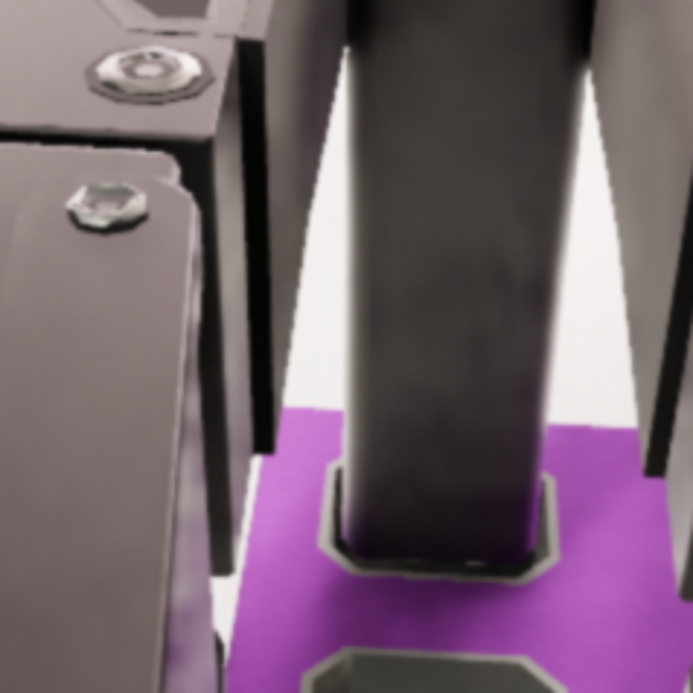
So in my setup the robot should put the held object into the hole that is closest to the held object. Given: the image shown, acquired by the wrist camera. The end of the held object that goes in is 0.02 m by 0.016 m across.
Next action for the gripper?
Shift the held object 5 mm away from the viewer. Then slide it straight in.
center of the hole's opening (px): (440, 511)
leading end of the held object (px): (438, 530)
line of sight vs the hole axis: 48.5°
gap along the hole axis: 1 mm
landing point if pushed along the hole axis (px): (437, 540)
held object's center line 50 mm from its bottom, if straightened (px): (474, 107)
